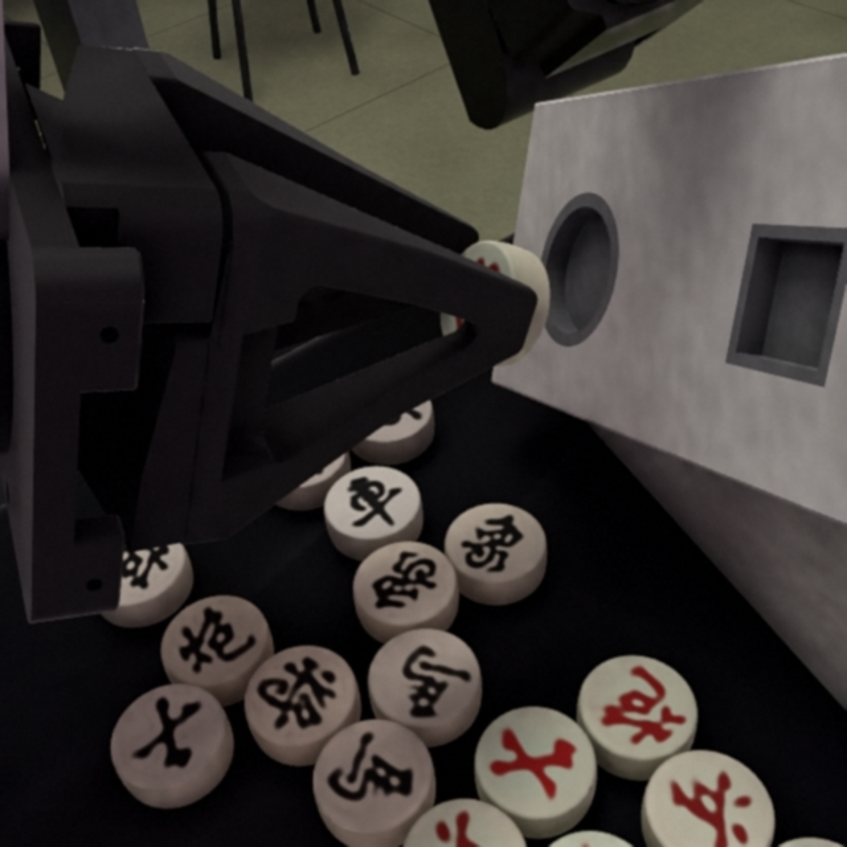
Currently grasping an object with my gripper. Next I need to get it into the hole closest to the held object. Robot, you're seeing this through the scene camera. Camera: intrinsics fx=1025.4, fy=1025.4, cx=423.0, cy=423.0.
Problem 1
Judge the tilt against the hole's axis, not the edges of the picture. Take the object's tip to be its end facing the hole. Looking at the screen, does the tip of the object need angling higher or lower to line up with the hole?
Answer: Higher

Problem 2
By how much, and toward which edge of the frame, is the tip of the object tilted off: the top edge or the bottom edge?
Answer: 5° toward the bottom edge

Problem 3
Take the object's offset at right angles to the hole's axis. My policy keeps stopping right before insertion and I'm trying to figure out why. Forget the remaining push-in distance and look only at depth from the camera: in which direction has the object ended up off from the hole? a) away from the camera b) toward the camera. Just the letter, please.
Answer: b

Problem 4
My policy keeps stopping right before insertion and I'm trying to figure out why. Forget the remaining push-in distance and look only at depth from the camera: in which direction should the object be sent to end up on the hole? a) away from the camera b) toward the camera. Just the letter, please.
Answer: a

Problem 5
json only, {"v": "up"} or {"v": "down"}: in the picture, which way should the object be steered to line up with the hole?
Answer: {"v": "up"}

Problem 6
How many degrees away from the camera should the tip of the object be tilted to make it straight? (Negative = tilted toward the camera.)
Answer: -11°

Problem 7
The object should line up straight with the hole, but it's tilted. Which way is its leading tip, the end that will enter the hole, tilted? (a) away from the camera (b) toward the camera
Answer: a

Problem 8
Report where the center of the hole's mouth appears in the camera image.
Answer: (575, 270)

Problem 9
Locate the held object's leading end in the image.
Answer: (511, 308)

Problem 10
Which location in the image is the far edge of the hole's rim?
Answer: (545, 267)

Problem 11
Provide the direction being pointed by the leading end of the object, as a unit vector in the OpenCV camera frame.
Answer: [0.82, 0.12, 0.57]

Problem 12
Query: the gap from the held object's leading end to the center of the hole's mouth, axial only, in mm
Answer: 25.3

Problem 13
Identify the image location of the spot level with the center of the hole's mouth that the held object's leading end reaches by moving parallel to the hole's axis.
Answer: (608, 320)

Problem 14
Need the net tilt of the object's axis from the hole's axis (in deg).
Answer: 12
